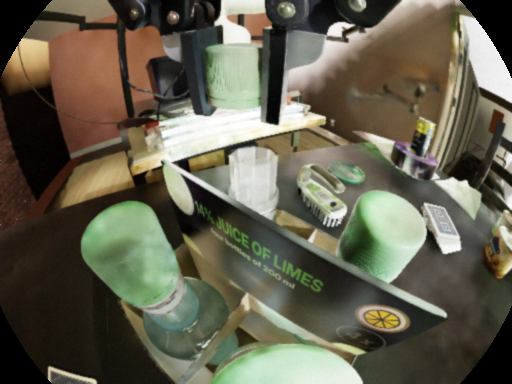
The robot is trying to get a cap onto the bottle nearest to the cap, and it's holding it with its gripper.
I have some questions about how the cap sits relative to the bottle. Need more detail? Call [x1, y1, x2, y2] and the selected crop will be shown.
[140, 0, 350, 210]
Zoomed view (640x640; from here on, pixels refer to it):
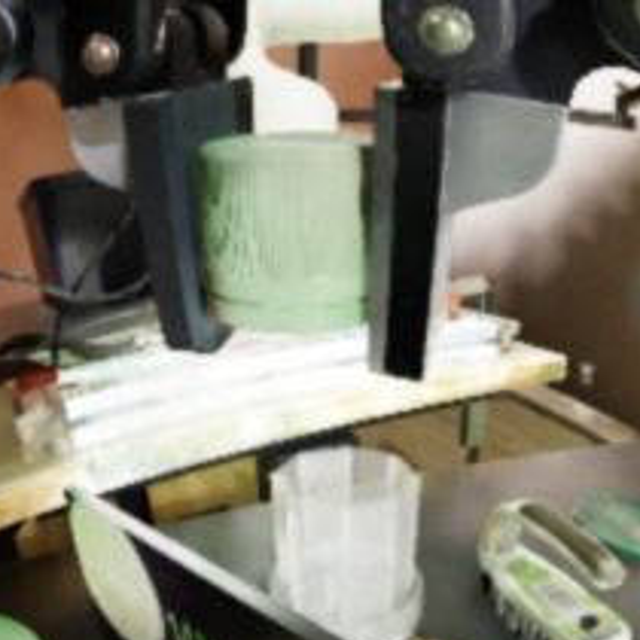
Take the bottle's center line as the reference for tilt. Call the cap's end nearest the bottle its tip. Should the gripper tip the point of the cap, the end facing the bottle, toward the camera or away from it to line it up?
Toward the camera
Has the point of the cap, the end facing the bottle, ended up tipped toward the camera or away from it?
Away from it
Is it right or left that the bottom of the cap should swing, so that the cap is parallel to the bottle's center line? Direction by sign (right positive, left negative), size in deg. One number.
1
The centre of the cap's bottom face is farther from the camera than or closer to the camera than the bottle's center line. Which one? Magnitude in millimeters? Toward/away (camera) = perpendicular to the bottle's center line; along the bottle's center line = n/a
farther, 8.9 mm
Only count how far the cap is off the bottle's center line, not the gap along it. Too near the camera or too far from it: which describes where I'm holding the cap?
Too far from it.
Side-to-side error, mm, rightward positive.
-5.7 mm
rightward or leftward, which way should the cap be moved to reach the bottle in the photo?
rightward
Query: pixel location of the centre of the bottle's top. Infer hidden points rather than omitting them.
(344, 474)
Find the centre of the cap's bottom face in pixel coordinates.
(299, 299)
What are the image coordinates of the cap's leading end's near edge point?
(296, 336)
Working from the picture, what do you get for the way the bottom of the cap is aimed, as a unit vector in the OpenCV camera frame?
[-0.03, 0.66, 0.75]
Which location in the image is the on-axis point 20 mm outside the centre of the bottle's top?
(343, 332)
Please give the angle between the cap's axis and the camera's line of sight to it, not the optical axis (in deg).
69 degrees
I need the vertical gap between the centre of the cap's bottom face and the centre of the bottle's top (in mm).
23.2 mm
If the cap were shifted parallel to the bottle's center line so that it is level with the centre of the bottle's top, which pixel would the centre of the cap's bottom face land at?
(304, 450)
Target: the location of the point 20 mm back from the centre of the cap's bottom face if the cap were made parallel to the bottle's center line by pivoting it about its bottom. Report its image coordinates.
(296, 158)
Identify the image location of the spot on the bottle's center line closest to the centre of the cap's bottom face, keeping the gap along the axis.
(343, 308)
